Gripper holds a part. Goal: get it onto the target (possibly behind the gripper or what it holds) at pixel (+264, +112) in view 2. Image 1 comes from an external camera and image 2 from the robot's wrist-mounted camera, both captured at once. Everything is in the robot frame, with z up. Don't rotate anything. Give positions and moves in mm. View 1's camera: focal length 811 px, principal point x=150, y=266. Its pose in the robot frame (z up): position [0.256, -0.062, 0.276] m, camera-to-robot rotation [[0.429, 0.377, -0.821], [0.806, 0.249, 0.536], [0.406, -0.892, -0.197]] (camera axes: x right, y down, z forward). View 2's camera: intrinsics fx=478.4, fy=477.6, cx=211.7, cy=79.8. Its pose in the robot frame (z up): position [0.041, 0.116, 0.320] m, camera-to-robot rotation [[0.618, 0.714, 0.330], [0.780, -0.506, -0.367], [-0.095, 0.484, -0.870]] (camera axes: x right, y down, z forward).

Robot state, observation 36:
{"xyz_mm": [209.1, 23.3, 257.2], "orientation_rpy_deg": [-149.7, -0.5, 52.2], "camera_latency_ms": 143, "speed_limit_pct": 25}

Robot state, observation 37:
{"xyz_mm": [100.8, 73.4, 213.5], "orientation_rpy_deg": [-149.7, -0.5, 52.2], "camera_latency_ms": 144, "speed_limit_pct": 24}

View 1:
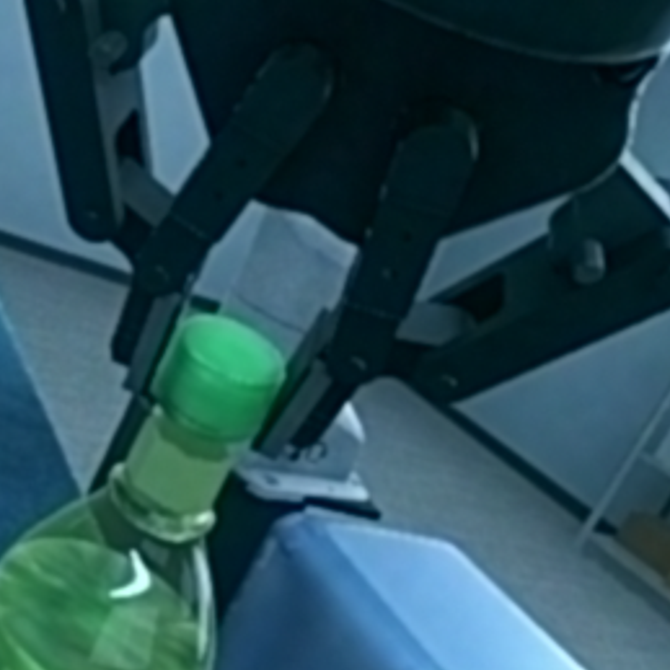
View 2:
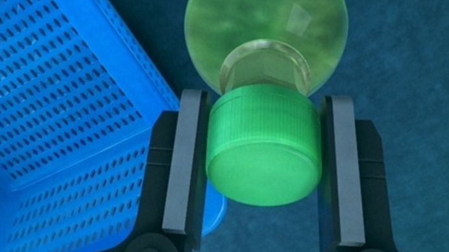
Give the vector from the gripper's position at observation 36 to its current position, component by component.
[-108.3, 50.1, -43.7]

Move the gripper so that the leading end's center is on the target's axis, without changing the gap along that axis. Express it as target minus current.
[2.4, -1.6, 0.0]

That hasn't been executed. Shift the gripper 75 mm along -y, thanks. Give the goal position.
[100.8, -1.6, 213.5]

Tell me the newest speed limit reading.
24%
